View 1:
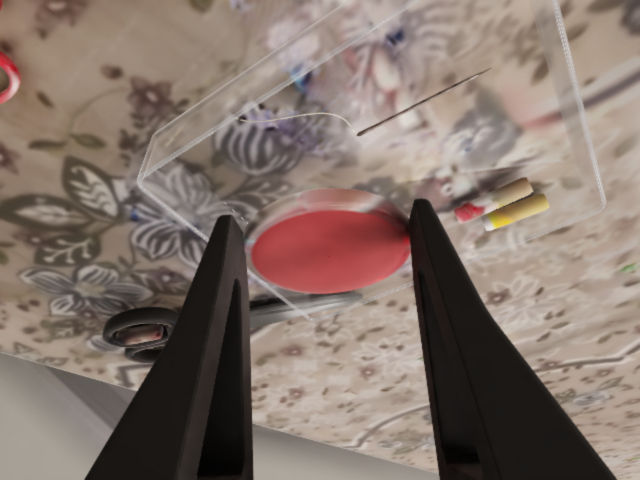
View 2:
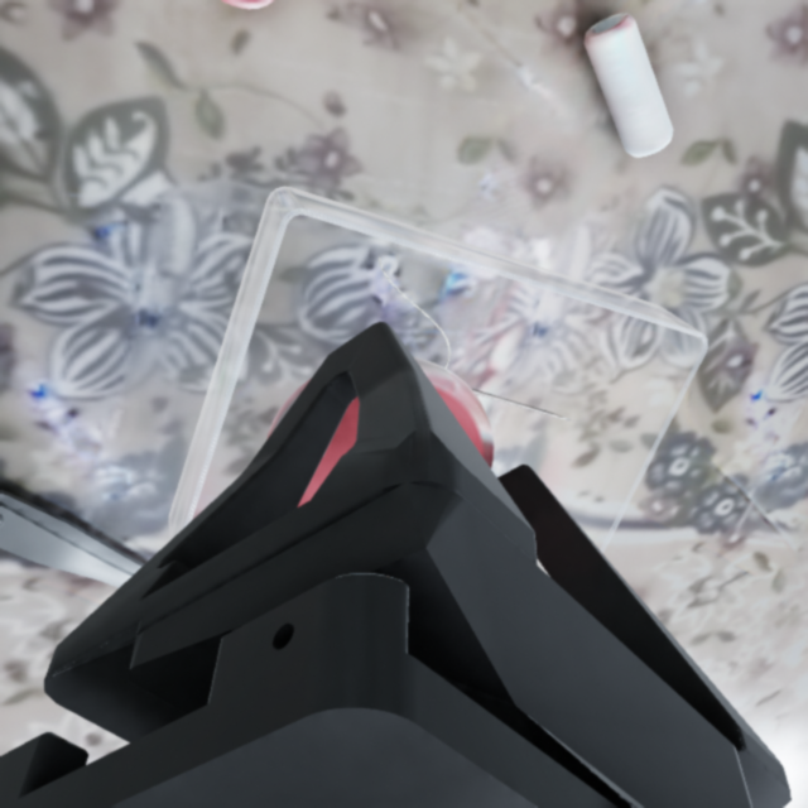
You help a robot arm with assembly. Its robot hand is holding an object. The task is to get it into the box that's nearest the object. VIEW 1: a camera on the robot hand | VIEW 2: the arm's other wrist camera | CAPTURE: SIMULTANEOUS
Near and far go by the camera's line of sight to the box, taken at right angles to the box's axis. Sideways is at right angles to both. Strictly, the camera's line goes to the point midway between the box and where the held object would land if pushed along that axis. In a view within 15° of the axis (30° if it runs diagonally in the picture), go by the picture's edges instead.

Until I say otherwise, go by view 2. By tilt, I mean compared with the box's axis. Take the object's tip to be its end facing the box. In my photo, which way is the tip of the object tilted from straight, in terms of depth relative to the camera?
Toward the camera

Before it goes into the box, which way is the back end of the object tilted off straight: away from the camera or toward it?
The back end is tilted 2° away from the camera.

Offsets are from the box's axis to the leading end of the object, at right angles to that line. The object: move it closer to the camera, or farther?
Farther

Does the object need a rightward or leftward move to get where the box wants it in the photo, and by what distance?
Rightward, 13.0 mm

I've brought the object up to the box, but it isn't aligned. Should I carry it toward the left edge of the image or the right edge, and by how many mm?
The right edge, 13.0 mm

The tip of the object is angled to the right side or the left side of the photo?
It is angled to the right side.

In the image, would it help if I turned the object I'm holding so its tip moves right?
No
